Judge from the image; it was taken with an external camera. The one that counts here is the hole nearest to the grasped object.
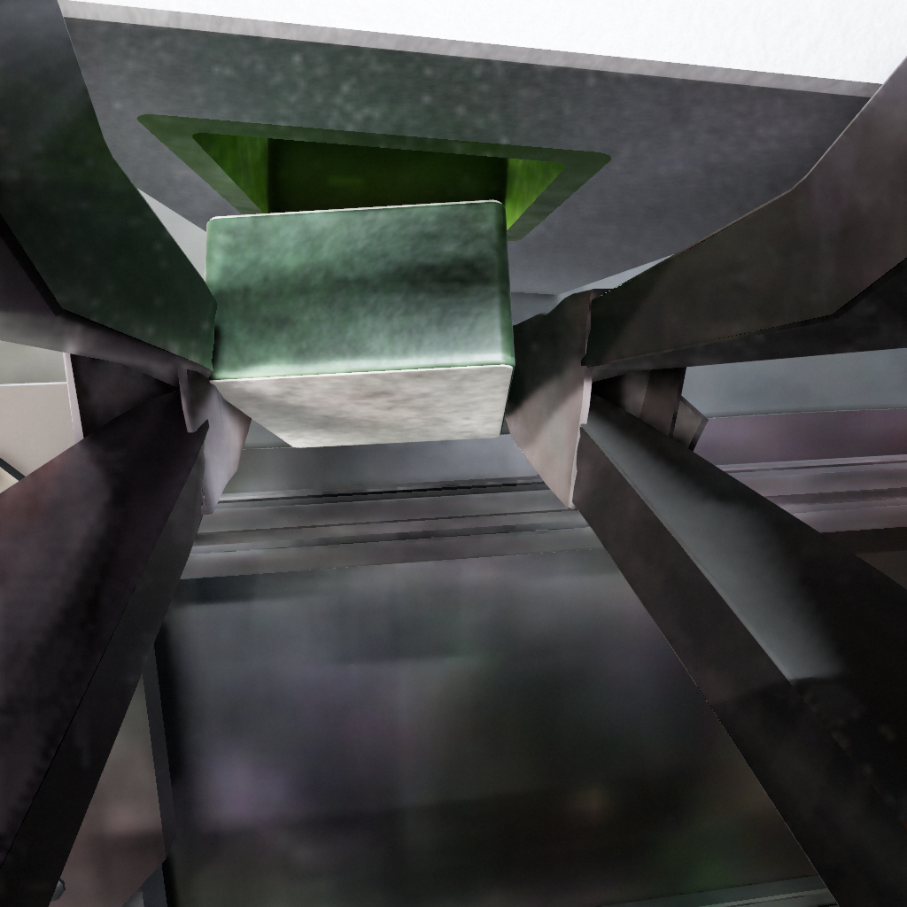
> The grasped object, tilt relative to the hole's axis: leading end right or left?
left
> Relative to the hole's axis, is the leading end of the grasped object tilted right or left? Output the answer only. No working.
left
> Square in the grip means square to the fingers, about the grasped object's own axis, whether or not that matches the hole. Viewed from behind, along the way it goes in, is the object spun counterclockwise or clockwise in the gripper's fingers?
counterclockwise
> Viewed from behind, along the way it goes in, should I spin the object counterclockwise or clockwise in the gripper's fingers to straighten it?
clockwise
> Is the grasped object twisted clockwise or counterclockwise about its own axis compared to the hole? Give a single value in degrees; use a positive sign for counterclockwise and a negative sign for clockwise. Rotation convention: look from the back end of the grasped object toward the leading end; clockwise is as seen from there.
7.5
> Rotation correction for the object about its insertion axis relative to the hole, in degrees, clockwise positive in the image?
+7.5
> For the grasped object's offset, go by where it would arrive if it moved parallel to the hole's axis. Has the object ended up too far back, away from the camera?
Yes
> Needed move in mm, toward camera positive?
10.6 mm
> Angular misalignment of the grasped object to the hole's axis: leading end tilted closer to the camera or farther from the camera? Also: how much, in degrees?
farther, 21.0°
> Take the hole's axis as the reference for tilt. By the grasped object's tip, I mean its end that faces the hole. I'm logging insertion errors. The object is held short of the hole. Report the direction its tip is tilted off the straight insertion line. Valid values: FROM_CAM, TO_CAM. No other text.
FROM_CAM
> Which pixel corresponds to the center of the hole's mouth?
(386, 197)
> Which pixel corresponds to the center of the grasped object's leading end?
(377, 279)
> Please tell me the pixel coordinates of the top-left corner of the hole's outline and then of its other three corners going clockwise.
(186, 131), (569, 163), (502, 235), (269, 219)
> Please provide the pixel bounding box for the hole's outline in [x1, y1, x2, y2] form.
[186, 131, 569, 235]
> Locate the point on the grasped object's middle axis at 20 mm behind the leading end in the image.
(380, 408)
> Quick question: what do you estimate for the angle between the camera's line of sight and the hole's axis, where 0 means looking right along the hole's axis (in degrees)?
76.6°
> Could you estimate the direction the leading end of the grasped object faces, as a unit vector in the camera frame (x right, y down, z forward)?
[-0.04, -0.98, 0.19]
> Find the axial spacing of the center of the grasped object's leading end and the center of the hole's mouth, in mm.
9.1 mm
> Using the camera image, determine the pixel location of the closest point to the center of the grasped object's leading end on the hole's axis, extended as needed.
(384, 270)
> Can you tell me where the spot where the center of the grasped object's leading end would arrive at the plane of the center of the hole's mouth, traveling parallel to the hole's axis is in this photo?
(379, 215)
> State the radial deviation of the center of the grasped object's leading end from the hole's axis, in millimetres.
10.7 mm
